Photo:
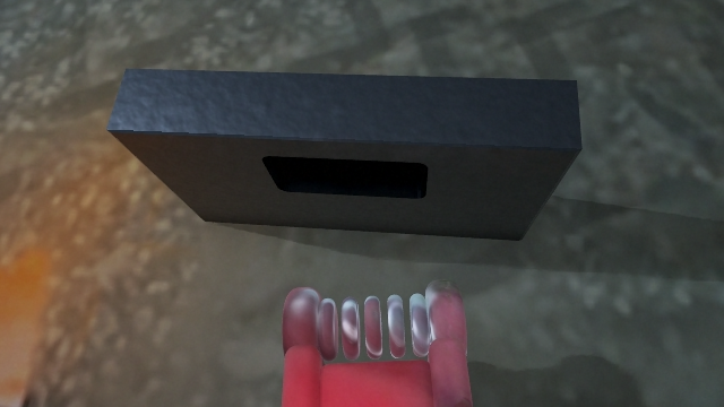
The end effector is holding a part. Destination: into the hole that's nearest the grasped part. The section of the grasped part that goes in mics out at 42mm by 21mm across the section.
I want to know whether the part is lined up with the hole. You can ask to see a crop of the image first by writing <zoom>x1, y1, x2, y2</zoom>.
<zoom>200, 0, 600, 400</zoom>
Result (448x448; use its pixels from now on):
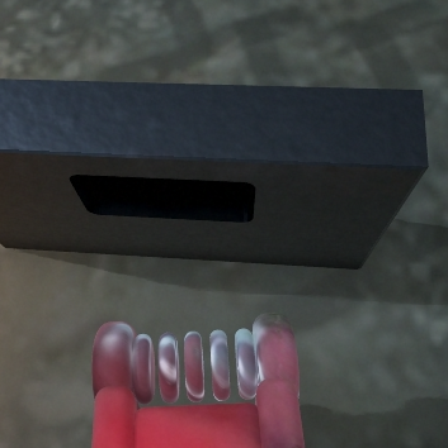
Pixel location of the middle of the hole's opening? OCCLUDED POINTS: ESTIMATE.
(164, 200)
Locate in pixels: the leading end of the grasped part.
(193, 321)
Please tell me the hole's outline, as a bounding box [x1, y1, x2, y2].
[65, 174, 256, 223]
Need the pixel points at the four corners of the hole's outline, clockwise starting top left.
(65, 174), (256, 182), (252, 223), (89, 214)
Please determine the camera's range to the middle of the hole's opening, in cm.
14.4 cm
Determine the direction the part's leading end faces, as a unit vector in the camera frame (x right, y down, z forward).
[-0.02, -0.83, 0.56]
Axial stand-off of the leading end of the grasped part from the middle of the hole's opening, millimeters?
31.0 mm
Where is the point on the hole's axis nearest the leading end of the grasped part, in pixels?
(151, 320)
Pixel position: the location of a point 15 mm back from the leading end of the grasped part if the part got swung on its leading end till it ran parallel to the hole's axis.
(187, 389)
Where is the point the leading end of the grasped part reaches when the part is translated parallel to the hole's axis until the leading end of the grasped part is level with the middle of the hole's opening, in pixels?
(204, 198)
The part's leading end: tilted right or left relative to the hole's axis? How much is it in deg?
6° left
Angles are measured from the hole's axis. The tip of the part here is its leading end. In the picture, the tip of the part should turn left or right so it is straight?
right
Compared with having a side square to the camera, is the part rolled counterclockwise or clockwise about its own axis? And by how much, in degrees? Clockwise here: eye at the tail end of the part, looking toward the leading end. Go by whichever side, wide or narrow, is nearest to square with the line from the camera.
2° counterclockwise
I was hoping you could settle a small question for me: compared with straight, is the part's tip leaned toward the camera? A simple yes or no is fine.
No
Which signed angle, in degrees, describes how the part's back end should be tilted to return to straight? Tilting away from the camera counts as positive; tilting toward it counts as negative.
+13°
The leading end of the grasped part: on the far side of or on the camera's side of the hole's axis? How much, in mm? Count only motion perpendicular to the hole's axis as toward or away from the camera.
3.3 mm to the camera's side
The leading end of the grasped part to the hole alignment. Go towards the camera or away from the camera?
away
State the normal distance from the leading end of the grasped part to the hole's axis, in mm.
10.3
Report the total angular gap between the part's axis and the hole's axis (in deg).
14
